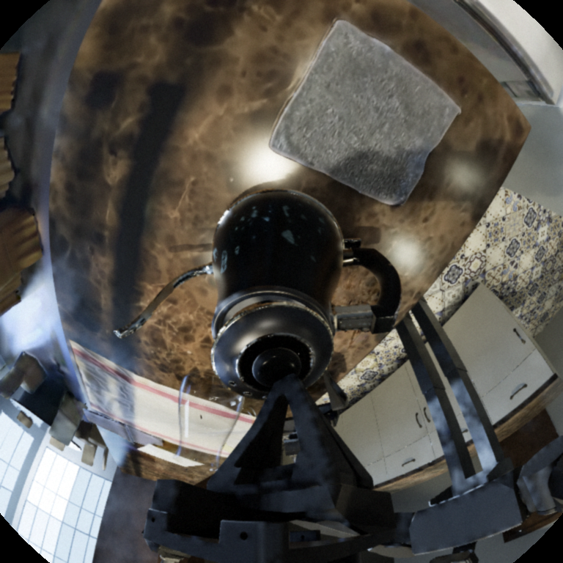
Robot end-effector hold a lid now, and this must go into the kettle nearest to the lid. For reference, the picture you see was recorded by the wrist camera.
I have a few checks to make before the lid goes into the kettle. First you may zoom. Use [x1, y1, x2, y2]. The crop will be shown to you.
[170, 210, 420, 460]
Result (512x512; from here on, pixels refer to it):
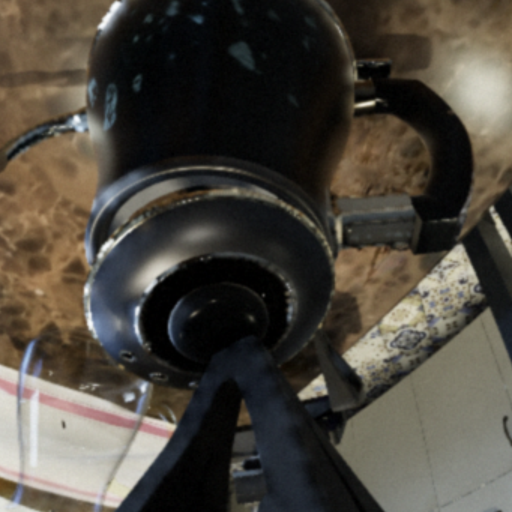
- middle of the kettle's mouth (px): (207, 266)
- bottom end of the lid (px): (206, 277)
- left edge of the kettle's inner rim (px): (93, 255)
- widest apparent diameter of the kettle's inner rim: 230 px
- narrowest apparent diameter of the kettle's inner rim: 160 px
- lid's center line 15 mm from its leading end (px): (214, 306)
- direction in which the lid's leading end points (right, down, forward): [-0.18, -0.38, 0.91]
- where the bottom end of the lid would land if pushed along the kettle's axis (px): (209, 247)

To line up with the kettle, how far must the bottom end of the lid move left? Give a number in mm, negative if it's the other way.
0.1

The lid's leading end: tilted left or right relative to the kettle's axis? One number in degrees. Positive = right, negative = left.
-11

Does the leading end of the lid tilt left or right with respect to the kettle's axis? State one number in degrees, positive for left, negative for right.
11

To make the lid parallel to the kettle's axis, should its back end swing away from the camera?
yes

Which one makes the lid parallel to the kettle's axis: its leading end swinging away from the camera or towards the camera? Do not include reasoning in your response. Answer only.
towards

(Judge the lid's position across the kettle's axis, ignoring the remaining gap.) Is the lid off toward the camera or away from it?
toward

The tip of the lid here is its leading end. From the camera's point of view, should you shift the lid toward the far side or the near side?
The far side
